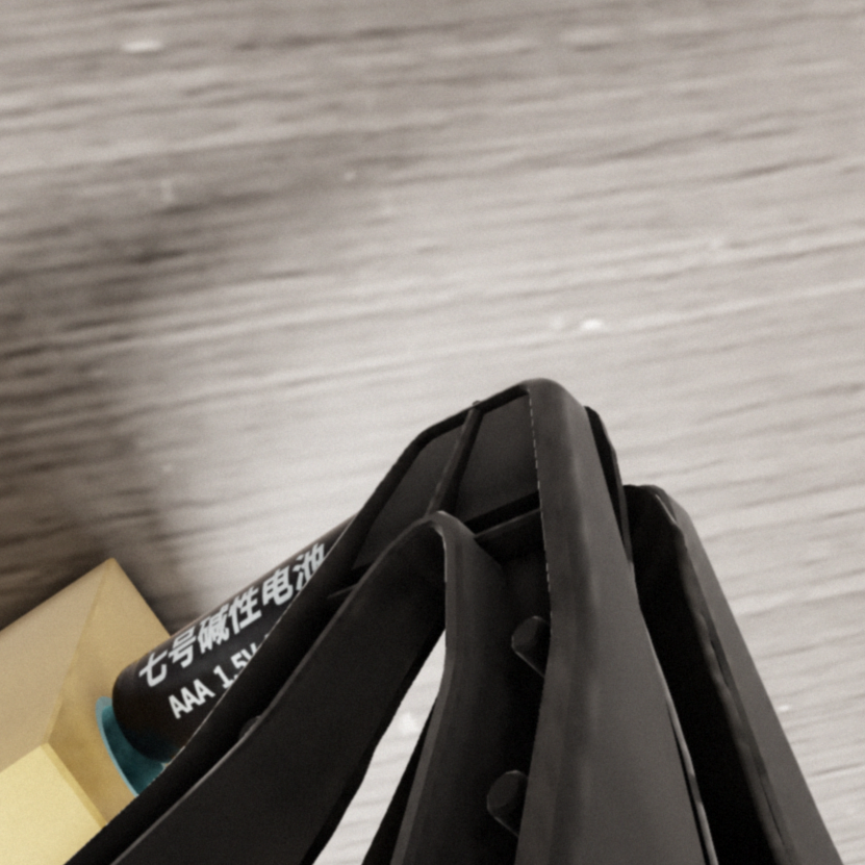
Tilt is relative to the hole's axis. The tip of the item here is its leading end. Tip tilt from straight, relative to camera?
26.3° away from the camera.
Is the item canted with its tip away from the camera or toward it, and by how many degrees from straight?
Tip away from the camera, 26.3°
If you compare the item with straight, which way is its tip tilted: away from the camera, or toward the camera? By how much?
Away from the camera, 26.3 degrees
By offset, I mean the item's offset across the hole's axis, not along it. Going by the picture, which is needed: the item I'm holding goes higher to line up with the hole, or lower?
lower
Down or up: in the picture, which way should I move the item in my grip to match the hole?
down
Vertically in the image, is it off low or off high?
High
